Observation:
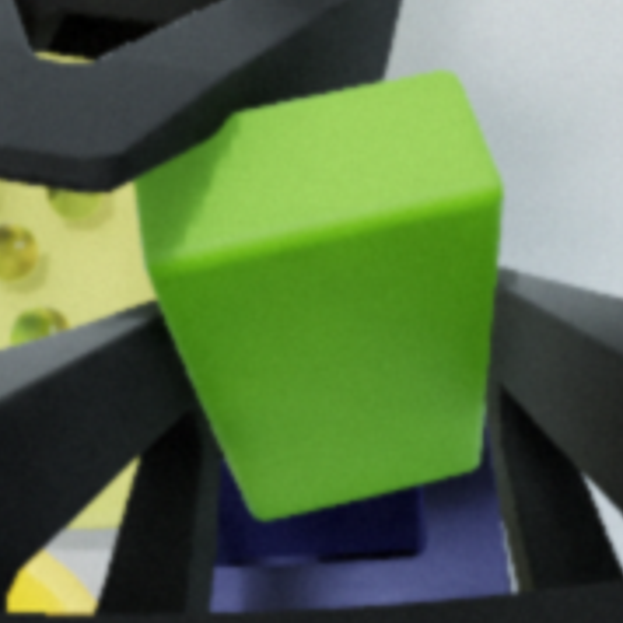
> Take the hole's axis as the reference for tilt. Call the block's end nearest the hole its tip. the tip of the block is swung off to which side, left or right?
right

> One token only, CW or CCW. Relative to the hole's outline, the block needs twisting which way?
CW

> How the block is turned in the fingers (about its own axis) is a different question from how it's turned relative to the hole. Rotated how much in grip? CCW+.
+10°

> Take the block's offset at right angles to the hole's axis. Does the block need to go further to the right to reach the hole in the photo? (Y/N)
N

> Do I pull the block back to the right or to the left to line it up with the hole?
left

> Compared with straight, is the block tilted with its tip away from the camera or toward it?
It's tilted with its tip away from the camera.

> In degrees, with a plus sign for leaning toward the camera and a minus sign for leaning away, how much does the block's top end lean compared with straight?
+7°

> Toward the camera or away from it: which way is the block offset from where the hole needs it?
Away

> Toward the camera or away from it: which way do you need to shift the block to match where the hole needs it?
Toward
